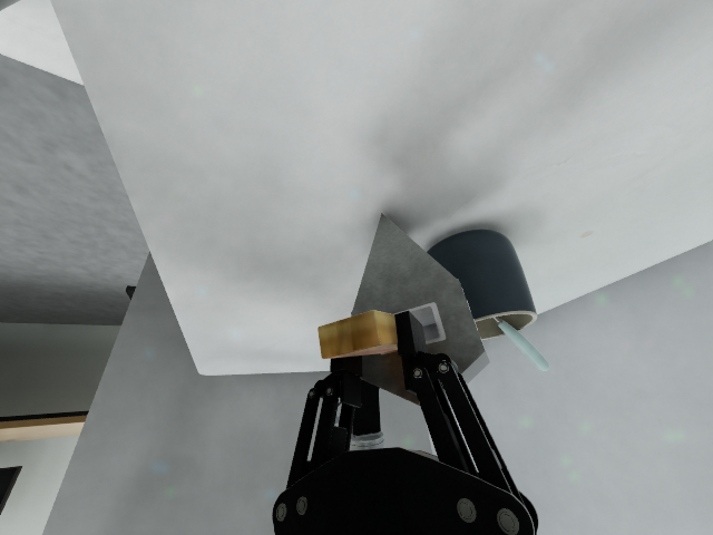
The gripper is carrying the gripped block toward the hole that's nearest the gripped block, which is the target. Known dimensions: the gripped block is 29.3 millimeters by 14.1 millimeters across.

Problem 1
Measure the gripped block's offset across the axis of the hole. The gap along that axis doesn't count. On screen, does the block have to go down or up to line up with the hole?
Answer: Up
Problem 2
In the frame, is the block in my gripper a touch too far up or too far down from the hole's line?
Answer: down
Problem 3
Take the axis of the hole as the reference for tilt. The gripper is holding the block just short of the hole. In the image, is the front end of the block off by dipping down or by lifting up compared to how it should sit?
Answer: up
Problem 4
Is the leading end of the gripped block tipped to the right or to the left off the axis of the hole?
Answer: Right
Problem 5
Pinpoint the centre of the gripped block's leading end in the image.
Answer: (397, 336)
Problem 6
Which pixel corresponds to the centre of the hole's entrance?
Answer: (407, 328)
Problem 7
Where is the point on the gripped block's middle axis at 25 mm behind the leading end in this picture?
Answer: (380, 336)
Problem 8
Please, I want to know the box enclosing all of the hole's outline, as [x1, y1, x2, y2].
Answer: [379, 305, 440, 351]
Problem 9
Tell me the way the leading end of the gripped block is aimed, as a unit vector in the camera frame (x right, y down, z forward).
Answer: [0.49, 0.24, 0.84]
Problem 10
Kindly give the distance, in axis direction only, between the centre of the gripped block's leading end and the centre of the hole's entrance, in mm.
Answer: 3.4 mm
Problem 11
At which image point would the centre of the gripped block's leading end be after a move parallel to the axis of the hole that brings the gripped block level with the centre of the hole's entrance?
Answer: (399, 338)
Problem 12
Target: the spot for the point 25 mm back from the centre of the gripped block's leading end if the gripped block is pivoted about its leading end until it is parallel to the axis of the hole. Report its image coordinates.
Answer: (381, 326)
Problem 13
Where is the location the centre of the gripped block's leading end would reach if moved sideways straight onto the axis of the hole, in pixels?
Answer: (405, 327)
